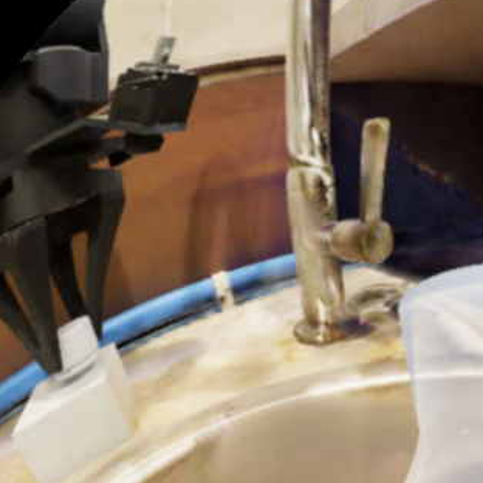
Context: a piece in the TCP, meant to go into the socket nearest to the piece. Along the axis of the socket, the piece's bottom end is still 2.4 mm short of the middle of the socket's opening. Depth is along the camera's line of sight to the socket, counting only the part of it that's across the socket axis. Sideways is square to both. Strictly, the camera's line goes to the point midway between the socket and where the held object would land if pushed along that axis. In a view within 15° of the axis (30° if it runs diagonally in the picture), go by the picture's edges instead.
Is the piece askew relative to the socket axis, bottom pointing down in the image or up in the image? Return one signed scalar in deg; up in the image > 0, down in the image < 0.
+1
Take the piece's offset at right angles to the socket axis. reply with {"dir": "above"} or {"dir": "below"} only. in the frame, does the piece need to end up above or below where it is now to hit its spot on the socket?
{"dir": "below"}
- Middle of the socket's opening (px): (73, 374)
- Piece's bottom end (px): (78, 365)
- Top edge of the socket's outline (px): (99, 357)
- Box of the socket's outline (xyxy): [47, 357, 99, 392]
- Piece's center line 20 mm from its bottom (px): (65, 331)
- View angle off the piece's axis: 78 deg
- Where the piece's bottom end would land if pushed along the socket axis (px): (79, 369)
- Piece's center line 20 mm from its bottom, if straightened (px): (65, 331)
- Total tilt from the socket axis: 1 deg
